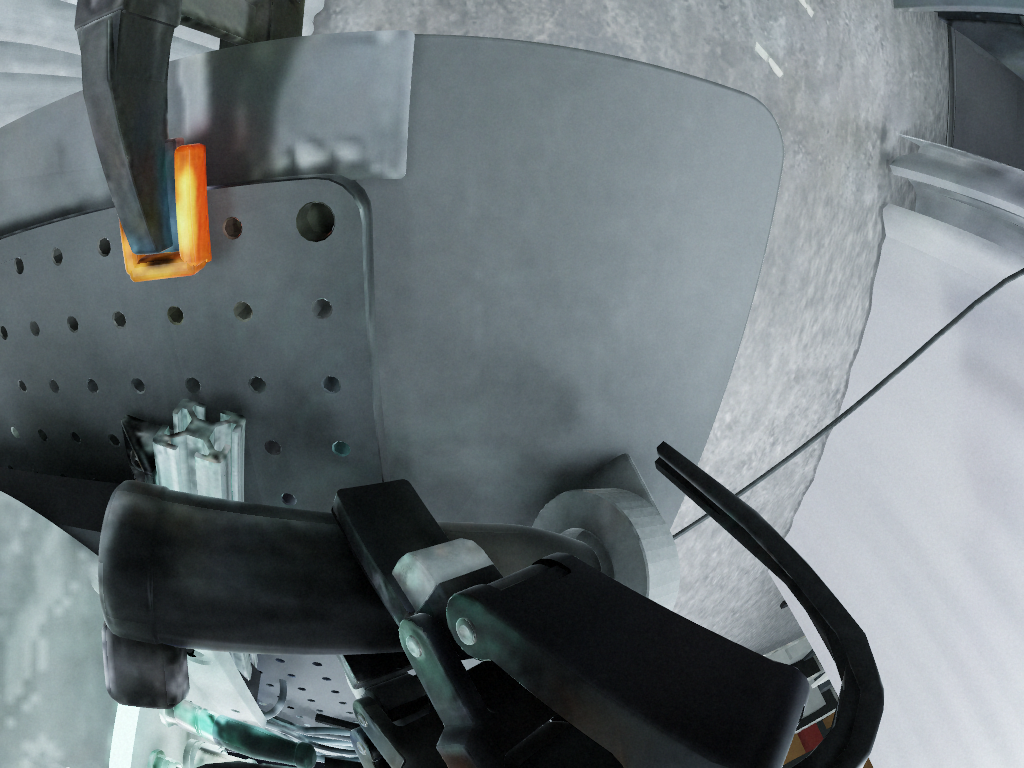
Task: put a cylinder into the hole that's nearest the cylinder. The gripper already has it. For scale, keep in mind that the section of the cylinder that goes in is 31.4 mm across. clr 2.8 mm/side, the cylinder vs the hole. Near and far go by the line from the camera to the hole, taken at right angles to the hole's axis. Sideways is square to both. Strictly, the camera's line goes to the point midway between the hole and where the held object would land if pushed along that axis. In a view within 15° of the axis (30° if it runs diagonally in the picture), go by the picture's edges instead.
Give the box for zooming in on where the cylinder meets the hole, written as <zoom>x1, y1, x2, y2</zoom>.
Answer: <zoom>270, 358, 680, 768</zoom>
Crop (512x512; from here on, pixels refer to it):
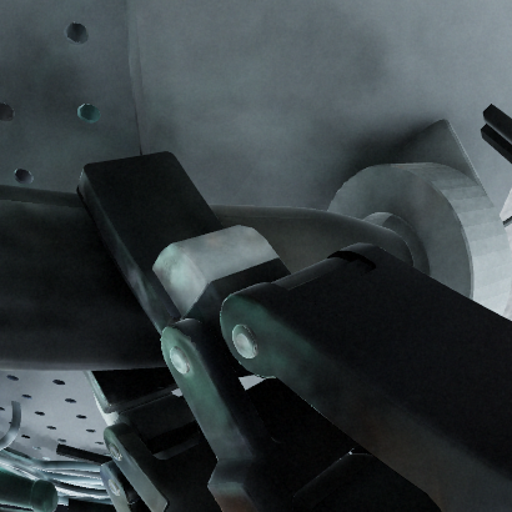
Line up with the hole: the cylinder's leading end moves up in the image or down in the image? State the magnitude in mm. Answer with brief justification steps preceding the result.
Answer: Leading end at (387, 269), hole at (384, 271)
Gap along the axis ≈ 1.2 mm
Pushed straight in, it lands at (390, 269)
Its miss has a component of 1.1 px up in the image
Scale that way ≈ 3.21 px/mm
Offset = 1.1 / 3.21 = 0.3 mm
Answer: Down, 0.3 mm
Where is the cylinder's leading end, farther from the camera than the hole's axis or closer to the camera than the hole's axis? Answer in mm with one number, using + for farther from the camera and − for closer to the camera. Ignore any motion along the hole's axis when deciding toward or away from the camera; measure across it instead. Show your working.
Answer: Leading end at (387, 269), hole at (384, 271)
Gap along the axis ≈ 1.2 mm
Pushed straight in, it lands at (390, 269)
Its miss has a component of 6.0 px closer to the camera
Scale that way ≈ 2.3 px/mm
Offset = 6.0 / 2.3 = 2.6 mm
Answer: -2.6
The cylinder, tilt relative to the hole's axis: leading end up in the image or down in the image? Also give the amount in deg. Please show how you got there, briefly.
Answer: Leading end at (387, 269)
50 mm back along its center line: (240, 281)
If it were straight, that would be at (241, 293)
The difference has a component of 11.9 px up in the image
At about 3.94 px/mm, that's 11.9 / 3.94 = 3.0 mm
Its rear end leans asin(3.0 / 50) = 3° that way, so its leading end points down in the image
Answer: Down, 3°
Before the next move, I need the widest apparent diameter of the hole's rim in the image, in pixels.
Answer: 118 px
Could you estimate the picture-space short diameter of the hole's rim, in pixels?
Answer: 84 px
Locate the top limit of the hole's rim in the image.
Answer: (373, 213)
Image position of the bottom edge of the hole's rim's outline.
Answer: (395, 329)
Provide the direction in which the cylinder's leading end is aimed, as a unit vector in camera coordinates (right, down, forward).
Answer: [0.81, 0.19, 0.55]
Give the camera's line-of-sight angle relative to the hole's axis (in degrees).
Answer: 46°
